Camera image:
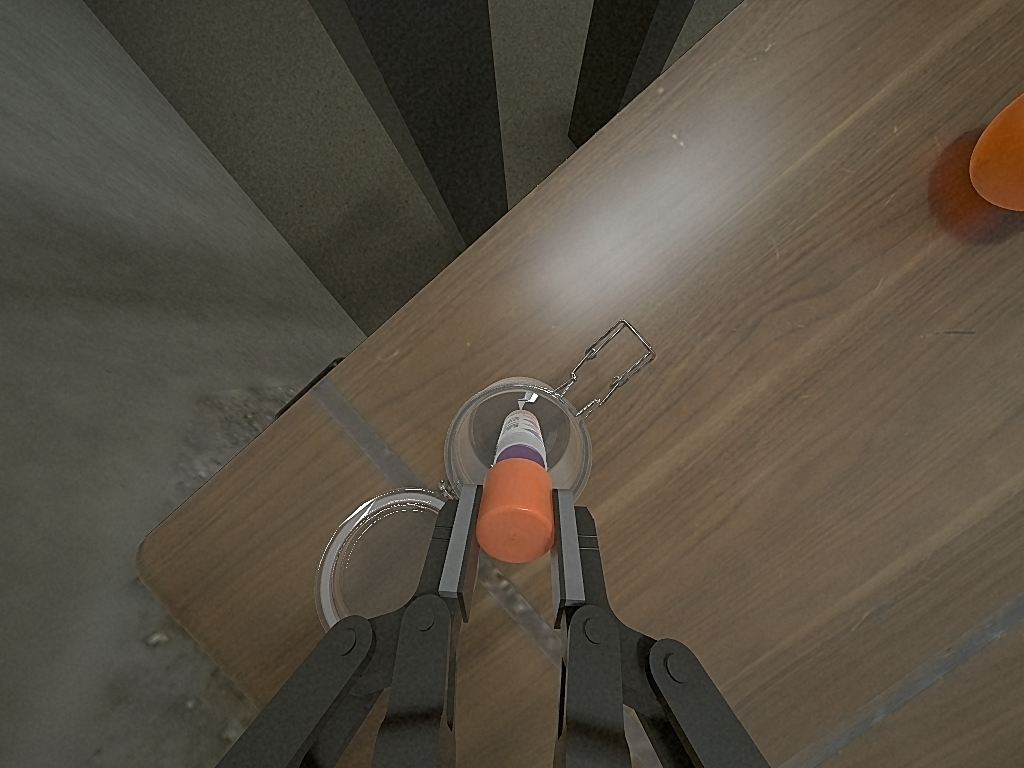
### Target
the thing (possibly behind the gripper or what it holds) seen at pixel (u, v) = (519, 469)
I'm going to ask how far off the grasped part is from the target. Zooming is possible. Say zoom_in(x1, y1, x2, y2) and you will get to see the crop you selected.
zoom_in(450, 400, 620, 570)
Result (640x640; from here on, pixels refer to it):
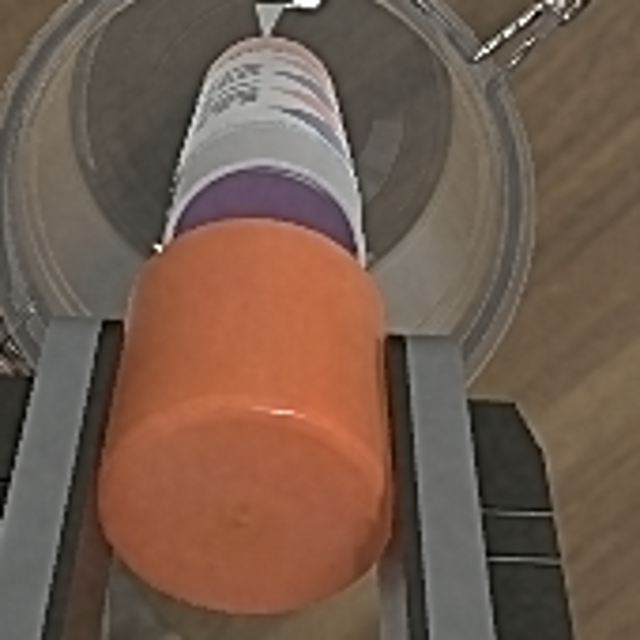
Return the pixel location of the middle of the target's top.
(263, 261)
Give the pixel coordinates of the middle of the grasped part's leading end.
(255, 320)
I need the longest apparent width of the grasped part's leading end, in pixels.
256 px
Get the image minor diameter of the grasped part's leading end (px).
196 px
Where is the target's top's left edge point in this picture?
(159, 256)
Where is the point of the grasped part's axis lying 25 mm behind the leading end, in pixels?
(243, 521)
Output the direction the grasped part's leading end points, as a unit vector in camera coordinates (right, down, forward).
[0.06, -0.43, 0.90]
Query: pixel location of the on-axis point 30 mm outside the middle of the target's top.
(260, 362)
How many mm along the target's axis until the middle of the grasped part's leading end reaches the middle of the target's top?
18.9 mm
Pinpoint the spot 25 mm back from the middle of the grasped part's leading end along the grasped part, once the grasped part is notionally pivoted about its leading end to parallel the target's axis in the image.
(250, 429)
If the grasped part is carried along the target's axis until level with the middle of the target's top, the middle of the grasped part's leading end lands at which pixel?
(258, 261)
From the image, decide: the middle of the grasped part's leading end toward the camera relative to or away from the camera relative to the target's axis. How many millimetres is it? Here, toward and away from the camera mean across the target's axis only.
away, 0.1 mm
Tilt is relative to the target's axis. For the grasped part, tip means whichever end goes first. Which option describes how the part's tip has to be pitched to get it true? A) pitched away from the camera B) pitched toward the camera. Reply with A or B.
A
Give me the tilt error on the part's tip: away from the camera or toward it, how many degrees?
Toward the camera, 22°
